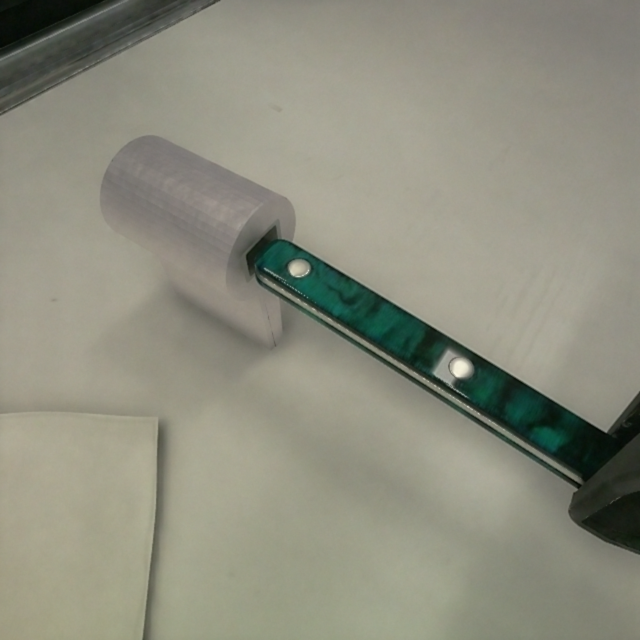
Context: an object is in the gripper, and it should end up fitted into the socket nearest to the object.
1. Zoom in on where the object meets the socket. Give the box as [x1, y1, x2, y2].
[170, 150, 380, 360]
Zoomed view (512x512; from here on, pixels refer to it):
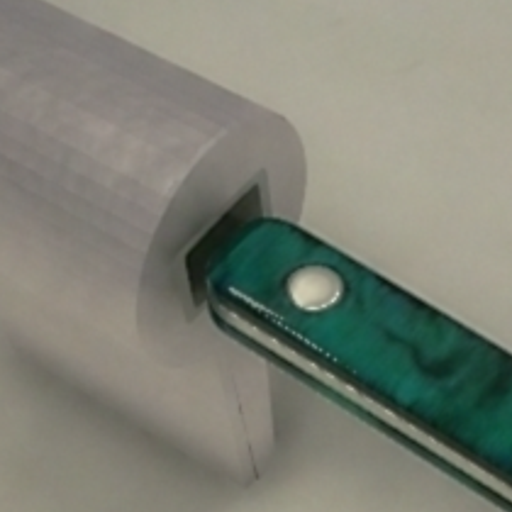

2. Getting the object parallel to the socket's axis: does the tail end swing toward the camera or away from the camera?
toward

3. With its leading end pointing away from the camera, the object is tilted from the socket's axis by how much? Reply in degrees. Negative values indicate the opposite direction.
-3.7

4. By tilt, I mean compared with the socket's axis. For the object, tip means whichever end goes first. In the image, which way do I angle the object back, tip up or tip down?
Tip down

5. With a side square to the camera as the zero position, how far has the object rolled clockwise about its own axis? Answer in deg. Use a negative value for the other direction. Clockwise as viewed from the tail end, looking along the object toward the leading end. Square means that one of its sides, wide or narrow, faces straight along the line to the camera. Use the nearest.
30.2
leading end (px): (224, 257)
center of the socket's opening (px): (226, 246)
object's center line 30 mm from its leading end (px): (455, 402)
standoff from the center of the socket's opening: 1 mm
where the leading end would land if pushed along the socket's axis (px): (216, 253)
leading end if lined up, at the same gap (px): (234, 250)
